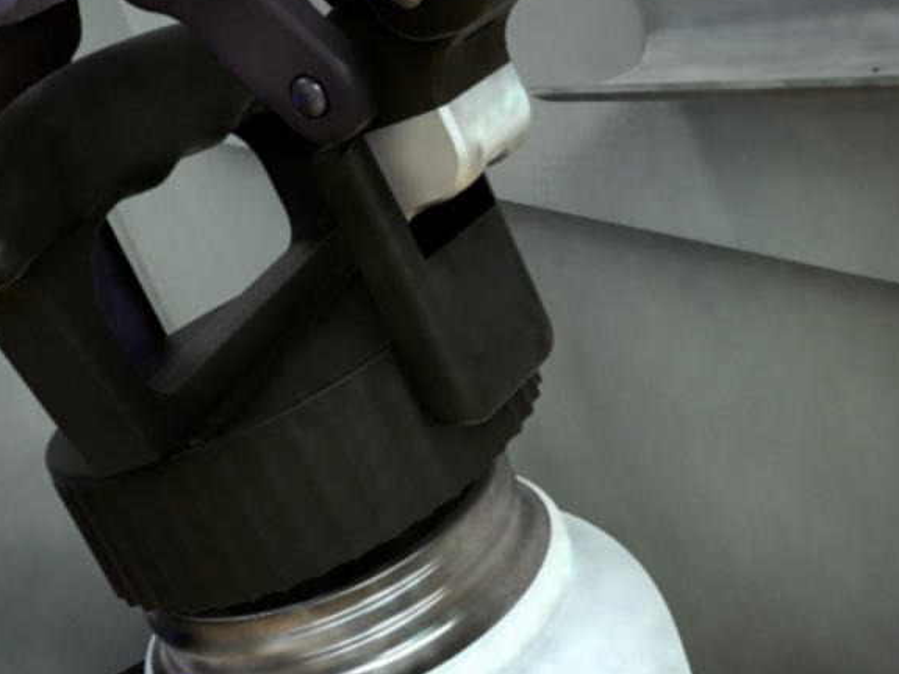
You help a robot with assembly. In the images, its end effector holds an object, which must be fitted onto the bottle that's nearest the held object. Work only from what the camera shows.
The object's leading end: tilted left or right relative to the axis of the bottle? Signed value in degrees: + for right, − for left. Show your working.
Leading end at [325, 467]
50 mm back along its center line: [162, 159]
If it were straight, that would be at [191, 150]
The difference has a component of 30.6 px left
At about 7.52 px/mm, that's 30.6 / 7.52 = 4.1 mm
Its top leans asin(4.1 / 50) = 5° that way, so its leading end points right
=> 5

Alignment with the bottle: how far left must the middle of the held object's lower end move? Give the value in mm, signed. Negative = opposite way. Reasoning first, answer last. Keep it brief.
Leading end at [325, 467], bottle at [314, 500]
Gap along the axis ≈ 6.0 mm
Pushed straight on, it lands at [340, 501]
Its miss has a component of 23.1 px right
Scale that way ≈ 6.75 px/mm
Offset = 23.1 / 6.75 = 3.4 mm
=> 3.4

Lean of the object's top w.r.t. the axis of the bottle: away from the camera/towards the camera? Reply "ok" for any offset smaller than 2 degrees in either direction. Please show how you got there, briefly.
If it were straight, the object would be seen about 66° from end-on
It's seen about 70° from end-on
Its top leans 70 - 66 = 4° away from the camera, so its leading end points towards the camera
=> Away

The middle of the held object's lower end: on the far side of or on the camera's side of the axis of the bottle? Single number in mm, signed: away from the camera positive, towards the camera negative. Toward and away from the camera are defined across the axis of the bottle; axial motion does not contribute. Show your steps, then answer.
Leading end at [325, 467], bottle at [314, 500]
Gap along the axis ≈ 6.0 mm
Pushed straight on, it lands at [340, 501]
Its miss has a component of 11.9 px towards the camera
Scale that way ≈ 2.88 px/mm
Offset = 11.9 / 2.88 = 4.1 mm
=> -4.1

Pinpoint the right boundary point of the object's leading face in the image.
[532, 358]

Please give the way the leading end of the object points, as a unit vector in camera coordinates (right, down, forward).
[0.42, 0.86, 0.31]
